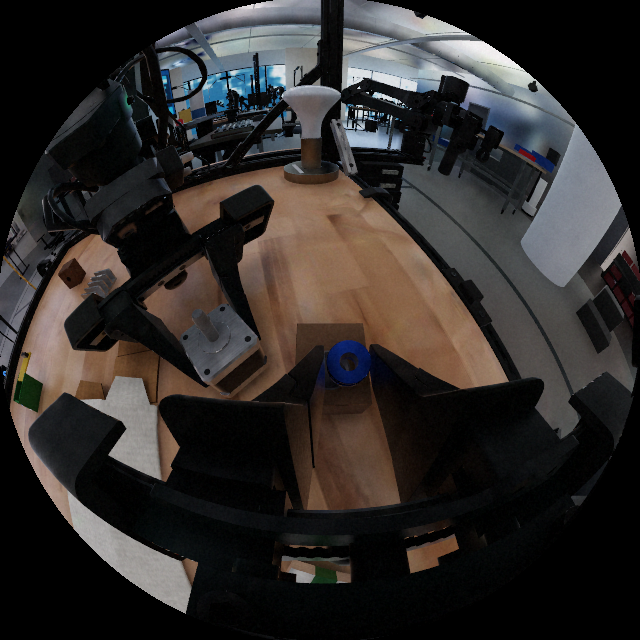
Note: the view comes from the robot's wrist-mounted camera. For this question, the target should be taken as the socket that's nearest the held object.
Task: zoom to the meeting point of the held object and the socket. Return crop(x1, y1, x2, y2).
crop(280, 320, 400, 440)
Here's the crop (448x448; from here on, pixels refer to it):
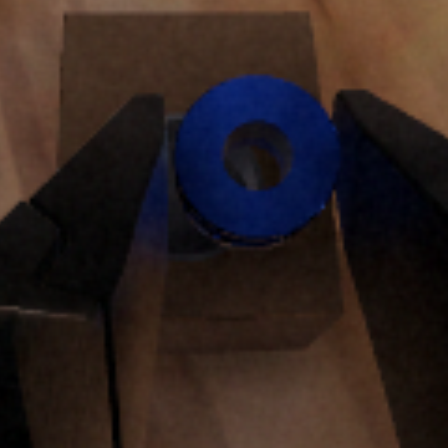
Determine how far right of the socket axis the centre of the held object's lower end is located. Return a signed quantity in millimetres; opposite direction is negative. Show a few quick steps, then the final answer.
Lower end at (250, 176), socket at (184, 184)
Gap along the axis ≈ 16.2 mm
Pushed straight in, it lands at (236, 215)
Its miss has a component of 58.4 px right
Scale that way ≈ 6.55 px/mm
Offset = 58.4 / 6.55 = 8.9 mm
Answer: 8.9
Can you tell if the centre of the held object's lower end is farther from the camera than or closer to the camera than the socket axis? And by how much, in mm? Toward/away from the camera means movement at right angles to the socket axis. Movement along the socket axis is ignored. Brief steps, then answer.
Lower end at (250, 176), socket at (184, 184)
Gap along the axis ≈ 16.2 mm
Pushed straight in, it lands at (236, 215)
Its miss has a component of 17.3 px closer to the camera
Scale that way ≈ 6.11 px/mm
Offset = 17.3 / 6.11 = 2.8 mm
Answer: Closer, 2.8 mm
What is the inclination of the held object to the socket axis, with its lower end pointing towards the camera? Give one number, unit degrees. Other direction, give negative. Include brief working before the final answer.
Lower end at (250, 176)
10 mm back along its center line: (255, 161)
If it were straight, that would be at (260, 147)
The difference has a component of 14.4 px closer to the camera
At about 7.41 px/mm, that's 14.4 / 7.41 = 1.9 mm
Its top leans asin(1.9 / 10) = 11° that way, so its lower end points farther from the camera
Answer: -11
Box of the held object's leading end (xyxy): [175, 105, 323, 250]
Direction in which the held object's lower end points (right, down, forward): [0.05, 0.39, 0.92]
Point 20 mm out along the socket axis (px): (192, 131)
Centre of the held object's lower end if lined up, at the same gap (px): (190, 143)
